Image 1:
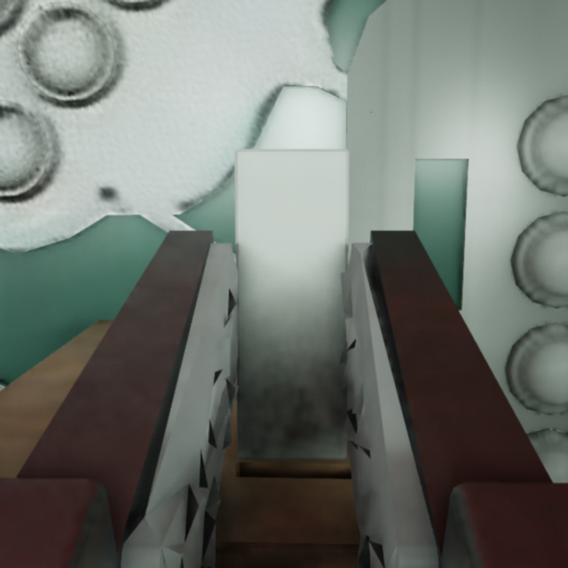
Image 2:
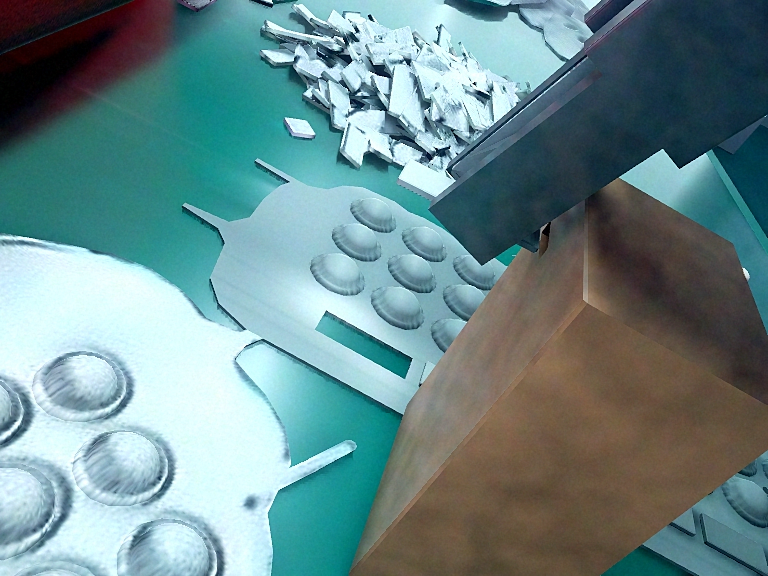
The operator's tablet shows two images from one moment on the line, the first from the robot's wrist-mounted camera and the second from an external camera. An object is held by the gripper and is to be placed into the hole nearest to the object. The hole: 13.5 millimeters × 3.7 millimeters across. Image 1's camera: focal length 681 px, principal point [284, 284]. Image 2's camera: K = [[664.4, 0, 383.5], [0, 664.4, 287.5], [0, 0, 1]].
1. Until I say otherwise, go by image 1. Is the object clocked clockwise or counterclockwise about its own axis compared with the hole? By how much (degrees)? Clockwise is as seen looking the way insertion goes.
1.1° counterclockwise
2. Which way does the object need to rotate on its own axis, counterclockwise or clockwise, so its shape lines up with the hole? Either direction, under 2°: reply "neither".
neither
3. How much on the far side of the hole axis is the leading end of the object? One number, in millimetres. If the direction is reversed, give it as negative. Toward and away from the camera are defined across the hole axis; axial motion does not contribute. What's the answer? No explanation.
0.2
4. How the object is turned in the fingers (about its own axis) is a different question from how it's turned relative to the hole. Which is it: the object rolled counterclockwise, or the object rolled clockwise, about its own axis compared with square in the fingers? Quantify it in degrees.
1.5° counterclockwise
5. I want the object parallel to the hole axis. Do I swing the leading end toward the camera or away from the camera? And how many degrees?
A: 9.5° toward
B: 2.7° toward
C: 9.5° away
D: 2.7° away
D
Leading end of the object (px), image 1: [292, 457]
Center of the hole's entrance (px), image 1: [298, 470]
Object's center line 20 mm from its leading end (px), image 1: [291, 268]
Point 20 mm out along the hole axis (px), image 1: [301, 283]
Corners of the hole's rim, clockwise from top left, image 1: [236, 462], [361, 464], [364, 479], [233, 476]
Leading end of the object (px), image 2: [538, 238]
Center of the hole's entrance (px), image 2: [544, 239]
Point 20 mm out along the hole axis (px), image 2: [462, 193]
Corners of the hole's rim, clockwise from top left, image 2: [551, 219], [547, 248], [537, 261], [541, 232]
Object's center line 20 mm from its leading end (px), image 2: [453, 196]
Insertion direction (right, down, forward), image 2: [0.87, 0.49, 0.04]
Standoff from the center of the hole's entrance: 1.3 mm
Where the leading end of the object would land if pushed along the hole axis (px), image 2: [543, 242]
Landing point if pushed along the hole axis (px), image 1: [291, 469]
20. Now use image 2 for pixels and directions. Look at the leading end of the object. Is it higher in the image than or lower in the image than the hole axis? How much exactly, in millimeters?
0.5 mm lower
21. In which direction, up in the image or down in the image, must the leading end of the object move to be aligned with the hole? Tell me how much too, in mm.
0.5 mm up
